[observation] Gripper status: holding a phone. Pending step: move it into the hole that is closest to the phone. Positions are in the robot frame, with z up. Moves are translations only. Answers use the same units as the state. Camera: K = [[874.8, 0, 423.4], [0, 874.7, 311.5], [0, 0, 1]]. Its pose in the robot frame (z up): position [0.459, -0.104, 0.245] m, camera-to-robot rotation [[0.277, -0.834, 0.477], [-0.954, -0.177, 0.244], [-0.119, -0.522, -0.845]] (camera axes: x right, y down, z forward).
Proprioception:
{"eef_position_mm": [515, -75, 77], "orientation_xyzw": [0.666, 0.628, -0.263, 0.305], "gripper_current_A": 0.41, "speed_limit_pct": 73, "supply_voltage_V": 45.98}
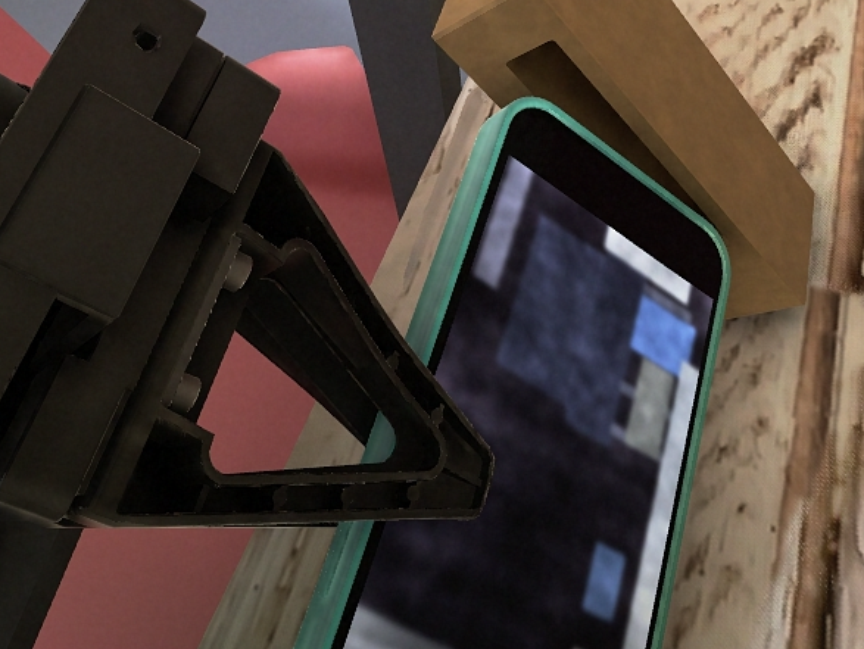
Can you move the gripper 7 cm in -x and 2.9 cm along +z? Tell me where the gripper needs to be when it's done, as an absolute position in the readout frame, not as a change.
[445, -75, 106]
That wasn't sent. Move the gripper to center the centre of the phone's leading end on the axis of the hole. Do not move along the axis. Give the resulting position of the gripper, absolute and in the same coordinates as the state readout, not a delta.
[515, -76, 77]
